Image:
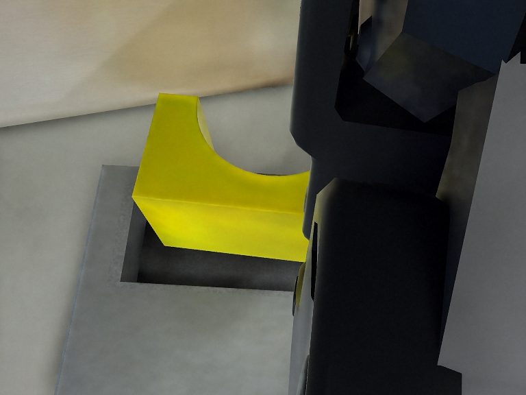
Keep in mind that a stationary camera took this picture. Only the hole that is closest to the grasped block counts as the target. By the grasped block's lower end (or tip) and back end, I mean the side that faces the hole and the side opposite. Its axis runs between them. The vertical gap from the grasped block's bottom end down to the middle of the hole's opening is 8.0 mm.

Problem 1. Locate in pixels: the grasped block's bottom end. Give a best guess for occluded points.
[278, 211]
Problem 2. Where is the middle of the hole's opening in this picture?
[233, 239]
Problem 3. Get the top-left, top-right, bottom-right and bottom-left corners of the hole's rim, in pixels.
[136, 188], [338, 199], [339, 294], [119, 281]
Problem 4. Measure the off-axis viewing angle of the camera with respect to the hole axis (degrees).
22
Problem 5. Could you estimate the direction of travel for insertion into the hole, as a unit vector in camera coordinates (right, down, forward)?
[-0.02, 0.44, 0.90]
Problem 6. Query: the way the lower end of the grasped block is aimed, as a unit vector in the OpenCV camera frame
[0.07, 0.44, 0.90]
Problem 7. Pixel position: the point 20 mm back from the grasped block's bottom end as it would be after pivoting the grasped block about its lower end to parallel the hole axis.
[282, 178]
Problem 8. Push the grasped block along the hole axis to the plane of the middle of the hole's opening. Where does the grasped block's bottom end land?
[277, 223]
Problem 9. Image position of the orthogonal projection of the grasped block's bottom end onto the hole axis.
[233, 228]
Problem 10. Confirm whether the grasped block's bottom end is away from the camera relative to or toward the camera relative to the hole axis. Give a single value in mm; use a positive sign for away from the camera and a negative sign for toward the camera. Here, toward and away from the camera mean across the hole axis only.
5.4
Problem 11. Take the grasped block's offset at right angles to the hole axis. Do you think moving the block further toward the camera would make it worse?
No
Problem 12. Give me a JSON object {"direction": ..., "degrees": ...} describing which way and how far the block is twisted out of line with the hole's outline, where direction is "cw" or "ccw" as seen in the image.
{"direction": "cw", "degrees": 6}
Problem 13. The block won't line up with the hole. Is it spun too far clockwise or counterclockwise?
It's spun 6° too far clockwise.
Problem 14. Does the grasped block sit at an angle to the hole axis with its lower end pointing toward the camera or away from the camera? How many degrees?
0°
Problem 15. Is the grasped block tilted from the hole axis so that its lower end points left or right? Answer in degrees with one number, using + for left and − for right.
-5
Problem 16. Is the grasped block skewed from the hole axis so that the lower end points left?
no
